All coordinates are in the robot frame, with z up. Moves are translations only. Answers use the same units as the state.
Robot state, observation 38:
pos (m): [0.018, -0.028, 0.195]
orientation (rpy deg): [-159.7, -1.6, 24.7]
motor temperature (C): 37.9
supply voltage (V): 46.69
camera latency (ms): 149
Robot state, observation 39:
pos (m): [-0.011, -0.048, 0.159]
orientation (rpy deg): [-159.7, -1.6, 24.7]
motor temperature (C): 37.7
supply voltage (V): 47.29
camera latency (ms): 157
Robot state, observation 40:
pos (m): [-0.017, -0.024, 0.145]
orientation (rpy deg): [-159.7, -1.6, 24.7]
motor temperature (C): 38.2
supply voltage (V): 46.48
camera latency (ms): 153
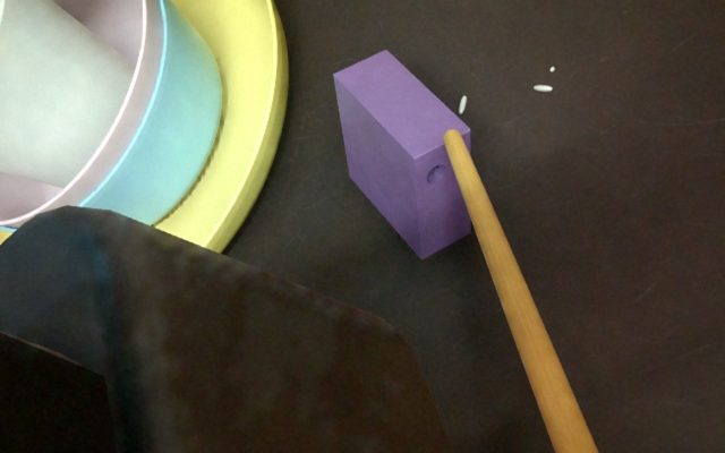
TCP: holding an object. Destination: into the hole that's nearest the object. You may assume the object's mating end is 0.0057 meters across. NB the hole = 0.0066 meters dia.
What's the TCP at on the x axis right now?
-0.017
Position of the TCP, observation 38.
[0.018, -0.028, 0.195]
